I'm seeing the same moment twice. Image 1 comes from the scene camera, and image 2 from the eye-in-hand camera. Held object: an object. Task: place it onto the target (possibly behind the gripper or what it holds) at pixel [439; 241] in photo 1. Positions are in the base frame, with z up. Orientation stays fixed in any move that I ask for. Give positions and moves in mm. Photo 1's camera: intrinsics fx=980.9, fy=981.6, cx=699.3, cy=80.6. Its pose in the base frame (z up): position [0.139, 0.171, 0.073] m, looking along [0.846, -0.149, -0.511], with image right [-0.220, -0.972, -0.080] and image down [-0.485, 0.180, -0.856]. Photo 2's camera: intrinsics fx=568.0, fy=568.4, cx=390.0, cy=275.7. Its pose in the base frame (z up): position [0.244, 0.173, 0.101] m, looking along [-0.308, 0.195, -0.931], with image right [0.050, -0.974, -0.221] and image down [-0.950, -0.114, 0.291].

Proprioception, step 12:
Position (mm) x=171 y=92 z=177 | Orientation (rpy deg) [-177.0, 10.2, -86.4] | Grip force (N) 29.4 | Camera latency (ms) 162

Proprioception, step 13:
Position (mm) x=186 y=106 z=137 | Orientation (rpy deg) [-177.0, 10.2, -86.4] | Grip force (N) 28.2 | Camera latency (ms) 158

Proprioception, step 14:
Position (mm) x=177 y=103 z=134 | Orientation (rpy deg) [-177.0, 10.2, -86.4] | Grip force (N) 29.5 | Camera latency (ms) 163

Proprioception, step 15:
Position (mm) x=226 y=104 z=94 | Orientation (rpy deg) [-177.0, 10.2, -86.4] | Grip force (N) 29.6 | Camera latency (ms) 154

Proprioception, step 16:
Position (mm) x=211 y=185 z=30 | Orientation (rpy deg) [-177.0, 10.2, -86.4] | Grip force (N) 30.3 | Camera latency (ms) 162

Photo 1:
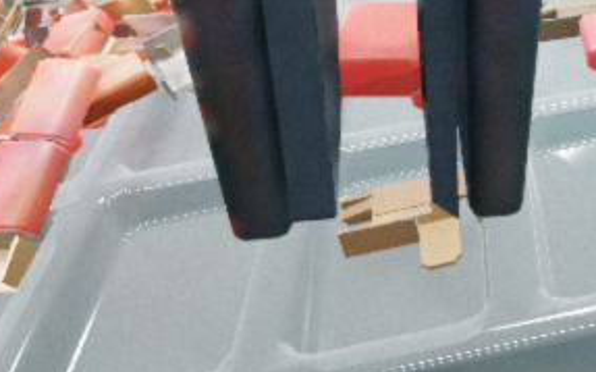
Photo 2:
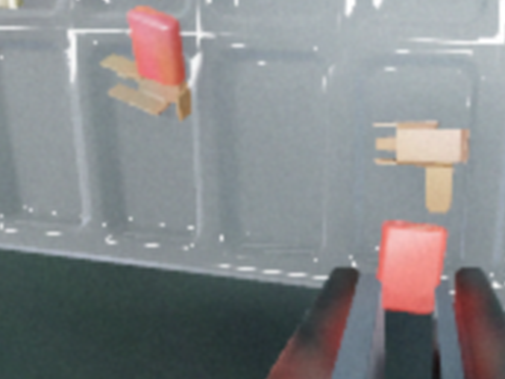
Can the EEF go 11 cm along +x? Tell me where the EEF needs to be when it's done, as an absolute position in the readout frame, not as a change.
x=321 y=185 z=30

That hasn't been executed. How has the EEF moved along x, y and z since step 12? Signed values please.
x=40 y=93 z=-147

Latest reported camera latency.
162 ms

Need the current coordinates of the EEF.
x=211 y=185 z=30

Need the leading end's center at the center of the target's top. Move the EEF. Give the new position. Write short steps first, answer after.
Now at x=211 y=185 z=30
Move by x=6 y=0 z=-25
x: 211 + 6 = 217
y: 185 + 0 = 185
z: 30 - 25 = 5
So: x=217 y=185 z=5
